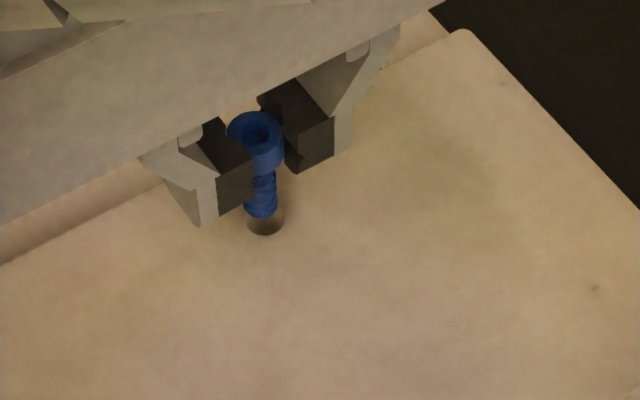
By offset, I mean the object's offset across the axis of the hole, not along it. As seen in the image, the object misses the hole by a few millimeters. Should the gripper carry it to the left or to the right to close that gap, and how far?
To the right, 0.8 mm
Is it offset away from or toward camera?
Away
